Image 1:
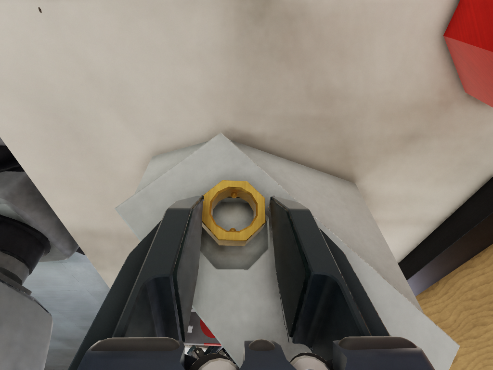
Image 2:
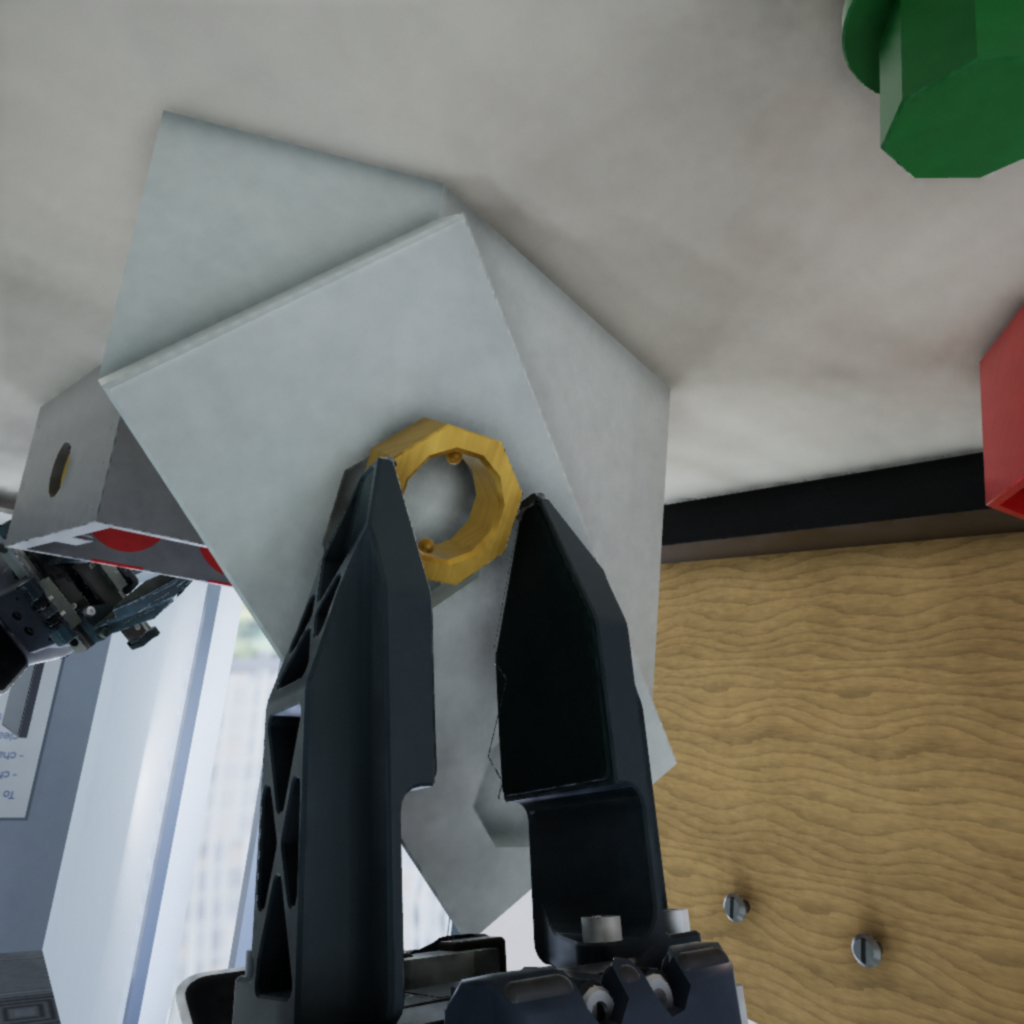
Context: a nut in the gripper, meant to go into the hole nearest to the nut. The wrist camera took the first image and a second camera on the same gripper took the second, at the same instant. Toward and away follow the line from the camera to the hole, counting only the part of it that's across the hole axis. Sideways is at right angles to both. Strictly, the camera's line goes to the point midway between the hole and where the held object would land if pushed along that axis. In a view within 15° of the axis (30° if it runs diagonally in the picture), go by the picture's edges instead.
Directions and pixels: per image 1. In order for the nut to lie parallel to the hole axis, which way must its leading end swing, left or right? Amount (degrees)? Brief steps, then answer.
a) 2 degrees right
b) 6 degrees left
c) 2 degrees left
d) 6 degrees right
Leading end at (233, 216)
10 mm back along its center line: (233, 208)
If it were straight, that would be at (233, 208)
The difference has a component of 0.8 px right
At about 2.36 px/mm, that's 0.8 / 2.36 = 0.3 mm
Its back end leans asin(0.3 / 10) = 2° that way, so its leading end points left
Final answer: a
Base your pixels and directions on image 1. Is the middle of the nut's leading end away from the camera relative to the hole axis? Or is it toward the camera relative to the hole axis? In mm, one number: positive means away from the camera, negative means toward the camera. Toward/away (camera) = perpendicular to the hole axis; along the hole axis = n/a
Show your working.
Image 1: leading end at (233, 216), hole at (233, 231)
Image 2: leading end at (428, 495), hole at (415, 527)
Let g be the gap along the axis, d the offset away from image 1's camera, and s the offset to the right in image 1
s ≈ -0.1 mm
In image 1 it looks 6.7 mm out along the axis: 0.26 g + 0.97 d = 6.7
In image 2 it looks -1.2 mm out along the axis: 0.46 g - 0.29 d + 0.84 s = -1.2
Solving: g = 1.6 mm, d = 6.5 mm
Final answer: 6.5
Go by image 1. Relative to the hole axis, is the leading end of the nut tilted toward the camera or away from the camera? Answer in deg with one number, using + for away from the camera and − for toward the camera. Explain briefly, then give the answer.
If it were straight, the nut would be seen about 18° from end-on
It's seen about 19° from end-on
Its back end leans 19 - 18 = 1° away from the camera, so its leading end points toward the camera
Final answer: -1
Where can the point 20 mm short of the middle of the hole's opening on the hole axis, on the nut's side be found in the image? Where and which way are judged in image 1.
(233, 217)
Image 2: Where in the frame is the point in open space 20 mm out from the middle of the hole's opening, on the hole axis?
(462, 556)
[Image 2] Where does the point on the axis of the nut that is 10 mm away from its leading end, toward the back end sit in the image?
(453, 507)
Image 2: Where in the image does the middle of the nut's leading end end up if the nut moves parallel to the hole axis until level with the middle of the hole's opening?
(424, 493)
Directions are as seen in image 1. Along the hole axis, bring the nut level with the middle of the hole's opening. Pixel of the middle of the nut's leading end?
(233, 217)
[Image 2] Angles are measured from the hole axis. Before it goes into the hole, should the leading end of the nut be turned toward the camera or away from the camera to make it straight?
away
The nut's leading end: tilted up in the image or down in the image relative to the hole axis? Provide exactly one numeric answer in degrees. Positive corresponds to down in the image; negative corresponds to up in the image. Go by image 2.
1
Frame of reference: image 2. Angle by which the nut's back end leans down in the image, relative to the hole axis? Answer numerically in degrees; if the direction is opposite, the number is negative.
-1
